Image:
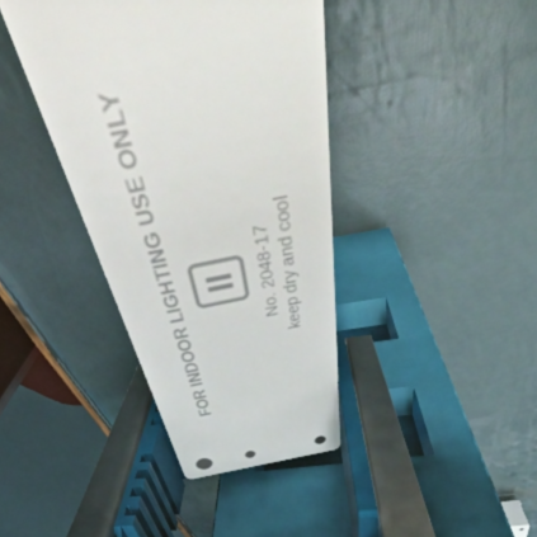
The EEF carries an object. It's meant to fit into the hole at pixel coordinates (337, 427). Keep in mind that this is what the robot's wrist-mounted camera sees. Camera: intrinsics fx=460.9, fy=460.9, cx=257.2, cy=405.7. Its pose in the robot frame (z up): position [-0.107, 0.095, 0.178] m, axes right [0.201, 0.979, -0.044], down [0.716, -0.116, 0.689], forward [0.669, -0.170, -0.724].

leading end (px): [258, 436]
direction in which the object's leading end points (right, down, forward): [0.15, 0.73, 0.66]
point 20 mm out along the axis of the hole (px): [329, 366]
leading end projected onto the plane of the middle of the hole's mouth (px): [261, 446]
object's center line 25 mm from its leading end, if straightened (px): [234, 358]
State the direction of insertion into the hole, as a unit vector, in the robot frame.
[1.00, 0.00, 0.00]
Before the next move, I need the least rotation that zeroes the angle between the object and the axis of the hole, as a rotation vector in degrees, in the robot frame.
[0, 1, 3]
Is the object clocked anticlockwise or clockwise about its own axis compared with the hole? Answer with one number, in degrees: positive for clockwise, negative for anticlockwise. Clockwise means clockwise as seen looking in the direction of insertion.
-11
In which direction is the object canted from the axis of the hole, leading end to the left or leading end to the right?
left
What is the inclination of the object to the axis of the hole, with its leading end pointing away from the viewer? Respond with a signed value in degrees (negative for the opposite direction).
-1
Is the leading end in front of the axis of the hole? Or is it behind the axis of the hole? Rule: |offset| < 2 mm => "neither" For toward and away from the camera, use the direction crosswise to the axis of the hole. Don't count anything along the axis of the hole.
neither
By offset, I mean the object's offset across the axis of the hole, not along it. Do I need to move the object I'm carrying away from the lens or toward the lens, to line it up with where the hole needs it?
I need to move it away from the lens.
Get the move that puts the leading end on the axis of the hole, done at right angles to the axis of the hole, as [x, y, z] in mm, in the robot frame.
[0.0, 19.7, -4.0]
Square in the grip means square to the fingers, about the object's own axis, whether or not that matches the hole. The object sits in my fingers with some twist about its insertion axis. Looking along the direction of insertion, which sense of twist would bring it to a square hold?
Clockwise
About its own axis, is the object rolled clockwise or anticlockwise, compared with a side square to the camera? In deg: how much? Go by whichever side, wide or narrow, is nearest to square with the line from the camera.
0°
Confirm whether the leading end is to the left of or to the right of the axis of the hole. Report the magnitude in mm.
20 mm left
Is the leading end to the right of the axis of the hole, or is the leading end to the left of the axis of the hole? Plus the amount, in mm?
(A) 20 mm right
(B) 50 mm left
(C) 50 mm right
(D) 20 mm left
D
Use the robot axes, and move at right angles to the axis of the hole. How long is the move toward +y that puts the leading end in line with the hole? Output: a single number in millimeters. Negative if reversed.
20
